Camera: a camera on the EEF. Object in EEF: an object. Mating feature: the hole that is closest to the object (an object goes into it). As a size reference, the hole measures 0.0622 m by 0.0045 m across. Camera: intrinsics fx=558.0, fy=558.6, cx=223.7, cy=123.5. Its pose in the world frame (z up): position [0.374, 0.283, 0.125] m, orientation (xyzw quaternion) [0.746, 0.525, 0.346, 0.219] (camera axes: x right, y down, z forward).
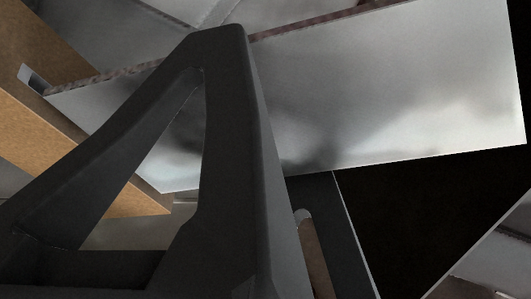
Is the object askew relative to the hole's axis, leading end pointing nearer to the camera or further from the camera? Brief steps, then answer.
If it were straight, the object would be seen about 50° from end-on
It's seen about 52° from end-on
Its tail end leans 52 - 50 = 2° further from the camera, so its leading end points nearer to the camera
=> nearer
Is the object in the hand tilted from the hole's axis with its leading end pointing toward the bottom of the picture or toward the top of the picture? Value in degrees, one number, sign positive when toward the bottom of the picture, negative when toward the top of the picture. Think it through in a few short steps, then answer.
Leading end at (110, 147)
50 mm back along its center line: (255, 119)
If it were straight, that would be at (253, 126)
The difference has a component of 6.0 px toward the top of the picture
At about 3.68 px/mm, that's 6.0 / 3.68 = 1.6 mm
Its tail end leans asin(1.6 / 50) = 2° that way, so its leading end points toward the bottom of the picture
=> 2
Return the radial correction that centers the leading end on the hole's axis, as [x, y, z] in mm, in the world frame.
[-3.4, 0.7, -3.0]
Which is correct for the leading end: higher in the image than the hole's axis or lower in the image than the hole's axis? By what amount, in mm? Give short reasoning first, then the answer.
Leading end at (110, 147), hole at (101, 134)
Gap along the axis ≈ 2.2 mm
Pushed straight in, it lands at (104, 148)
Its miss has a component of 14.5 px toward the bottom of the picture
Scale that way ≈ 3.19 px/mm
Offset = 14.5 / 3.19 = 4.5 mm
=> 4.5 mm lower
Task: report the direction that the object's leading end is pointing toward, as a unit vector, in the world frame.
[0.25, -0.87, -0.43]
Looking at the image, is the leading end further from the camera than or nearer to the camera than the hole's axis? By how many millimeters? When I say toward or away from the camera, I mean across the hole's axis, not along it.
0.6 mm further
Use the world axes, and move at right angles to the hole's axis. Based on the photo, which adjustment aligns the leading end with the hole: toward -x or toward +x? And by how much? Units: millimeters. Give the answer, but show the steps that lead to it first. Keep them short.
Move toward the bottom of the picture ≈ -4.6 mm, along [0.66, -0.20, 0.72]
Move further from the camera ≈ -0.6 mm, along [0.71, 0.49, -0.51]
x: -4.6 × 0.66 + -0.6 × 0.71 = -3.5 mm
=> 3.5 mm -x
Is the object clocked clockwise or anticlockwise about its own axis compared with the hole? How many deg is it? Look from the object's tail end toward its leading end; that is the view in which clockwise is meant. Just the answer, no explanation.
1 deg clockwise
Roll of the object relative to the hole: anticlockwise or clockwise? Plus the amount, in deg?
1 deg clockwise
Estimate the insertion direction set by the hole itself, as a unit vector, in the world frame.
[0.25, -0.85, -0.47]
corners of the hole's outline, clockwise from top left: (32, 71), (157, 172), (155, 183), (27, 84)
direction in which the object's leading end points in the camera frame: [-0.88, 0.17, 0.44]
